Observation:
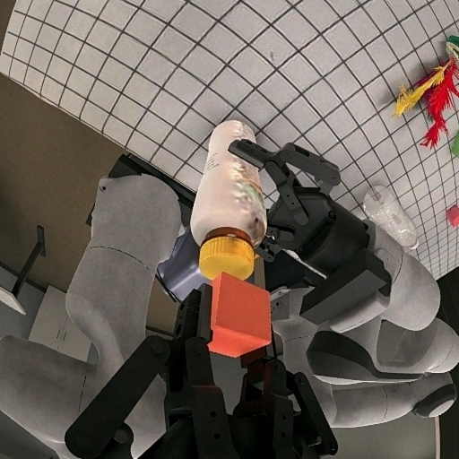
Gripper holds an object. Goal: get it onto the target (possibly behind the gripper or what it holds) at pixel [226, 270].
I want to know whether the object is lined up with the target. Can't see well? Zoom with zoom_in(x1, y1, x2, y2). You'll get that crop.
zoom_in(160, 210, 310, 360)
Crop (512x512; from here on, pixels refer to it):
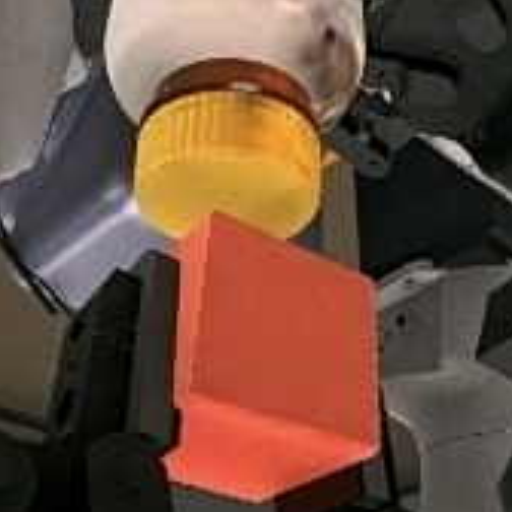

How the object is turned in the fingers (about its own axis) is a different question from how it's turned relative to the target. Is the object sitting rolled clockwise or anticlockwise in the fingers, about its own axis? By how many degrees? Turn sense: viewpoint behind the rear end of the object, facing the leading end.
1° anticlockwise

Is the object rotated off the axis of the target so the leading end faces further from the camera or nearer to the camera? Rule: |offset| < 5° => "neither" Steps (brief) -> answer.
Leading end at (244, 287)
30 mm back along its center line: (232, 432)
If it were straight, that would be at (237, 440)
The difference has a component of 5.6 px nearer to the camera
At about 1.49 px/mm, that's 5.6 / 1.49 = 3.8 mm
Its rear end leans asin(3.8 / 30) = 7° that way, so its leading end points further from the camera
Answer: Further

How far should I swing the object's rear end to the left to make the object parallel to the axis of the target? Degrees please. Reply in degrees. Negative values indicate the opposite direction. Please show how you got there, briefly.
Leading end at (244, 287)
30 mm back along its center line: (232, 432)
If it were straight, that would be at (237, 440)
The difference has a component of 6.2 px to the left
At about 5.93 px/mm, that's 6.2 / 5.93 = 1.0 mm
Its rear end leans asin(1.0 / 30) = 2° that way, so its leading end points to the right
Answer: -2

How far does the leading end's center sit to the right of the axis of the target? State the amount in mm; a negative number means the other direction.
4.4

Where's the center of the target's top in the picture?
(225, 207)

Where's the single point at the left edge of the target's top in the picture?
(134, 202)

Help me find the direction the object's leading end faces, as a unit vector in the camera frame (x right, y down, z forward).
[0.07, -0.64, 0.77]

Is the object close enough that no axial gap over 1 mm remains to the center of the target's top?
No

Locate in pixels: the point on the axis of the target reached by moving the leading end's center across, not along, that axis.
(221, 290)

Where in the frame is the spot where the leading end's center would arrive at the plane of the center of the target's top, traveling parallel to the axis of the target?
(247, 204)

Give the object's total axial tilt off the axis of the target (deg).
7
